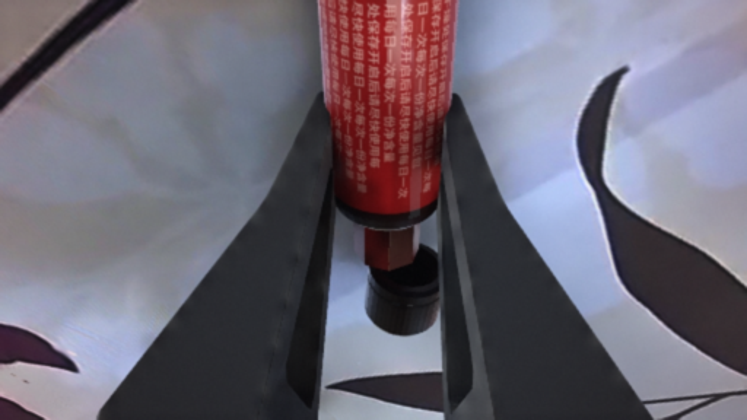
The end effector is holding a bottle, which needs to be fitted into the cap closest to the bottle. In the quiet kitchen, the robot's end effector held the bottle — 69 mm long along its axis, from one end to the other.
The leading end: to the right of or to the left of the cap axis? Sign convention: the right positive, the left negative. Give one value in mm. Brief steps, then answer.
Leading end at (386, 248), cap at (409, 265)
Gap along the axis ≈ 6.3 mm
Pushed straight in, it lands at (383, 267)
Its miss has a component of 25.3 px to the left
Scale that way ≈ 4.08 px/mm
Offset = 25.3 / 4.08 = 6.2 mm
Final answer: -6.2
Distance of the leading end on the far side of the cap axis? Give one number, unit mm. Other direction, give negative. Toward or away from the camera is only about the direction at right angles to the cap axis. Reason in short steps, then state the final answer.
Leading end at (386, 248), cap at (409, 265)
Gap along the axis ≈ 6.3 mm
Pushed straight in, it lands at (383, 267)
Its miss has a component of 7.1 px nearer to the camera
Scale that way ≈ 2.82 px/mm
Offset = 7.1 / 2.82 = 2.5 mm
Final answer: -2.5
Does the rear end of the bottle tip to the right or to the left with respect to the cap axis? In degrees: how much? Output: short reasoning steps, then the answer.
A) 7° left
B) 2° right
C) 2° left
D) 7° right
Leading end at (386, 248)
50 mm back along its center line: (388, 48)
If it were straight, that would be at (419, 52)
The difference has a component of 31.4 px to the left
At about 5.33 px/mm, that's 31.4 / 5.33 = 5.9 mm
Its rear end leans asin(5.9 / 50) = 7° that way, so its leading end points to the right
Final answer: A
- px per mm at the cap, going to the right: 4.1
